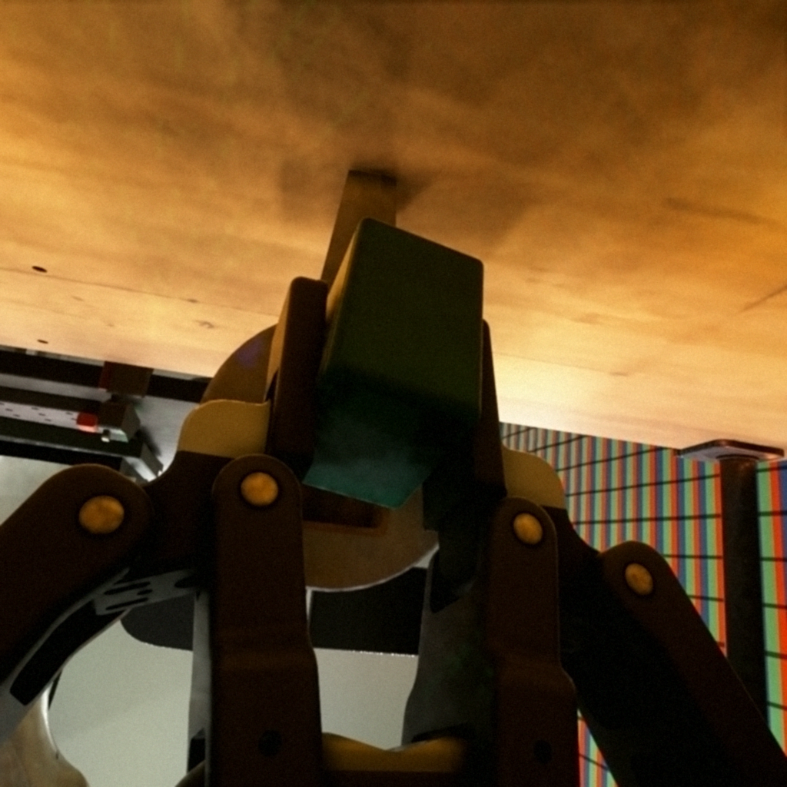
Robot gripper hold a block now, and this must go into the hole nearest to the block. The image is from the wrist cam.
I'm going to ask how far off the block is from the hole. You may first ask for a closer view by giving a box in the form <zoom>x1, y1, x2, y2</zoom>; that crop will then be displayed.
<zoom>210, 180, 590, 560</zoom>
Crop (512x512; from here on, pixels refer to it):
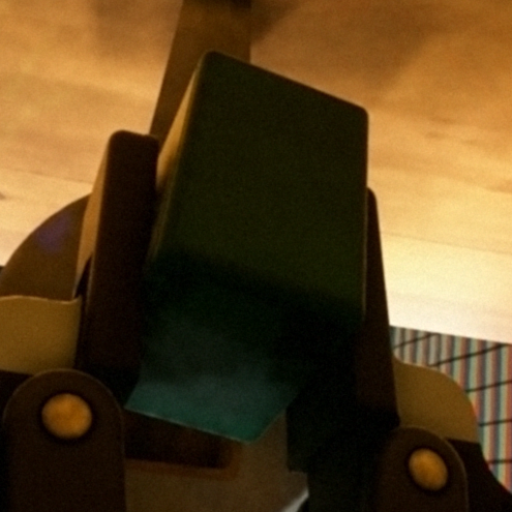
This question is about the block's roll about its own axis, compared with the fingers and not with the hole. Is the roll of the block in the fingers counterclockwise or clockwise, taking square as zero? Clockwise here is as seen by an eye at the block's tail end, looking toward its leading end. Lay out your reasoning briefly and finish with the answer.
Across its leading end, its midline runs from (115, 294) to (267, 341)
Square in the fingers, that would run from (114, 302) to (267, 333)
So it's rolled about 7° clockwise
Answer: clockwise
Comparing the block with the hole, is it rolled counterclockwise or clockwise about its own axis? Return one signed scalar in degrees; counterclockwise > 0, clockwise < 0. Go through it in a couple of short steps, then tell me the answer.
Across its leading end, its midline runs from (115, 294) to (267, 341)
Matched to the hole, that would run from (114, 301) to (267, 334)
So it's rolled about 6° clockwise
Answer: -6
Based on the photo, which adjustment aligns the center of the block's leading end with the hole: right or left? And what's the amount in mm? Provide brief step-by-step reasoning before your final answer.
Leading end at (193, 318), hole at (172, 355)
Gap along the axis ≈ 34.9 mm
Pushed straight in, it lands at (173, 354)
Its miss has a component of 1.3 px right
Scale that way ≈ 5.03 px/mm
Offset = 1.3 / 5.03 = 0.3 mm
Answer: 0.3 mm left
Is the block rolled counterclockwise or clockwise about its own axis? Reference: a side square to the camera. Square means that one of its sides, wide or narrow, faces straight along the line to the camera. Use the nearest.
counterclockwise
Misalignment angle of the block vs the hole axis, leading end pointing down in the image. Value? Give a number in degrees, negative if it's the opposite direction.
21
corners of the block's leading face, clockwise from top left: (139, 204), (277, 251), (255, 449), (87, 402)
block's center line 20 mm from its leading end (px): (237, 244)
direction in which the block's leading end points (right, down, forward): [-0.36, 0.55, 0.75]
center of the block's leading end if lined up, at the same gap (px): (191, 319)
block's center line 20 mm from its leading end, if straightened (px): (209, 288)
